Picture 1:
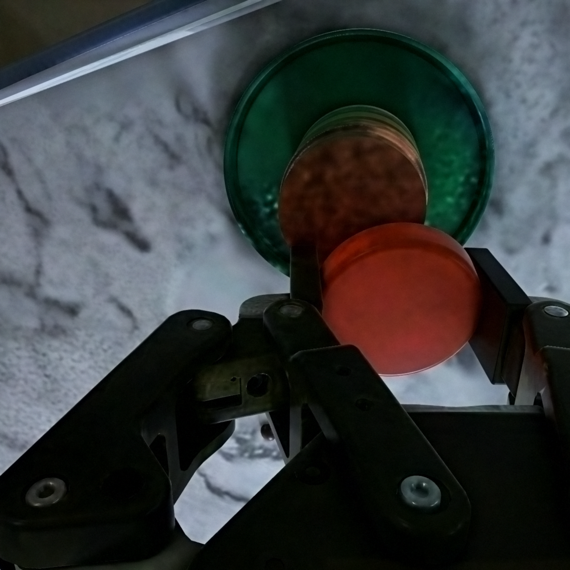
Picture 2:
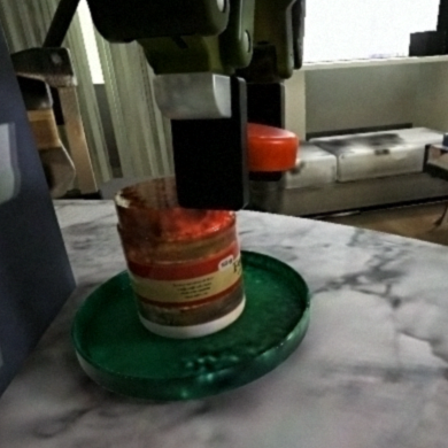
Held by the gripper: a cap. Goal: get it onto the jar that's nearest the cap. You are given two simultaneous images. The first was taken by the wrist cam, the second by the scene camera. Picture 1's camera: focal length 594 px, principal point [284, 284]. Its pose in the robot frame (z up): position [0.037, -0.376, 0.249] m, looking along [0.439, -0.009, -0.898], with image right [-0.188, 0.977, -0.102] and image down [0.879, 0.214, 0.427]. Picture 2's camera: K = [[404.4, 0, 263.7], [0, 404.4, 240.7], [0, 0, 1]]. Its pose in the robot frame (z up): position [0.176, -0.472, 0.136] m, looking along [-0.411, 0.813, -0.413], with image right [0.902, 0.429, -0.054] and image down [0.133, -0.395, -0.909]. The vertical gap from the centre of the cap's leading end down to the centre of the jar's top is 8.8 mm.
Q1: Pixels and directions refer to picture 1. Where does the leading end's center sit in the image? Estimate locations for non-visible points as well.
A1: [393, 293]
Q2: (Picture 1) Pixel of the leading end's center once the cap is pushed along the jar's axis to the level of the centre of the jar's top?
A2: [391, 279]
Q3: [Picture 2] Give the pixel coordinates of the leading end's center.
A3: [234, 157]
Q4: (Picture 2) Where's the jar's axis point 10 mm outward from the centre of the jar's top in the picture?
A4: [167, 161]
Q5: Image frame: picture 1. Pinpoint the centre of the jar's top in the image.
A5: [350, 211]
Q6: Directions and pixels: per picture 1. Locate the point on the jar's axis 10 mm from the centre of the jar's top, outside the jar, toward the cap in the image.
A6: [350, 223]
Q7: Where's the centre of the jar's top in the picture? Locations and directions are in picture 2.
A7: [172, 190]
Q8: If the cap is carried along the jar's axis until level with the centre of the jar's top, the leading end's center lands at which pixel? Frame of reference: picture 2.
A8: [236, 181]
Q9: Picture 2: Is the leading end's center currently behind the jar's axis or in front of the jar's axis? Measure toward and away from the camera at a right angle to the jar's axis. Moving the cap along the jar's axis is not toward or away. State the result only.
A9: Behind
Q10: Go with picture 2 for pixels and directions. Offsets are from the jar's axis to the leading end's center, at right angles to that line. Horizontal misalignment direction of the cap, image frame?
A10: right
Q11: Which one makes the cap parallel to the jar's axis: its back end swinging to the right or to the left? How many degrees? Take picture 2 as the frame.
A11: Left, 10°
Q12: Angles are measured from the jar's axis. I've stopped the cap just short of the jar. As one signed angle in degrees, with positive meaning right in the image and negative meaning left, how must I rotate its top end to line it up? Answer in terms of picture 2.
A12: -10°
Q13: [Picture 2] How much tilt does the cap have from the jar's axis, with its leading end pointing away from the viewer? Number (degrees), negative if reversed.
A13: -1
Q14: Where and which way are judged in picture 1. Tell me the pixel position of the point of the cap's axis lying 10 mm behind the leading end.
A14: [398, 316]
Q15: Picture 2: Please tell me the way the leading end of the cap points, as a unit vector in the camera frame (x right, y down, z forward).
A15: [-0.12, 0.92, 0.37]
